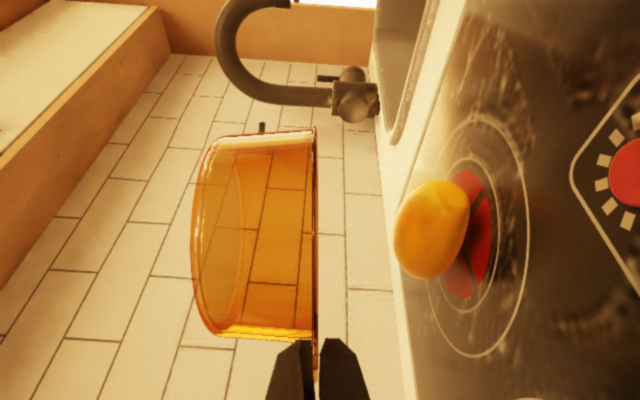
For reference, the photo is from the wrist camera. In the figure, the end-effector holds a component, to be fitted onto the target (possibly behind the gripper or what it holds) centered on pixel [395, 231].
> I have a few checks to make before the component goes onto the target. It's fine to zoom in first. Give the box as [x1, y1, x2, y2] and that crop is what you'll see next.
[180, 30, 550, 400]
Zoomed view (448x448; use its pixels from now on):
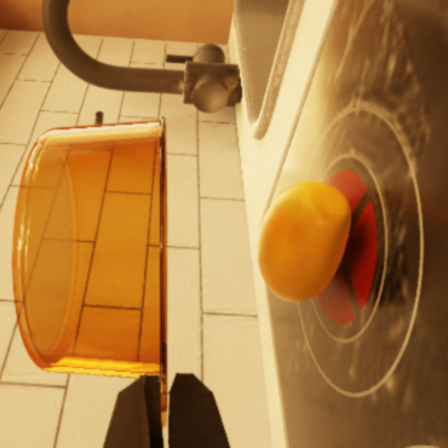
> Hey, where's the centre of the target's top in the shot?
[261, 243]
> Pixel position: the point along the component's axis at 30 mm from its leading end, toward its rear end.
[75, 246]
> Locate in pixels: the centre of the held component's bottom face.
[165, 246]
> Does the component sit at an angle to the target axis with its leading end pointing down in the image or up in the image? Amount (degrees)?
up, 3.8 degrees
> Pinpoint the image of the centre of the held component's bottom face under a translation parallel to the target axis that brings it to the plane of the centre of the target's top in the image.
[259, 252]
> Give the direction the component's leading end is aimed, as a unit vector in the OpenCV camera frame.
[1.00, 0.00, 0.02]
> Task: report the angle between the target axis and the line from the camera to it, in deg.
76.7 degrees
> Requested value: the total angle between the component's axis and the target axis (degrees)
3.8 degrees
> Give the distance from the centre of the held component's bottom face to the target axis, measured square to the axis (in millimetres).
3.5 mm
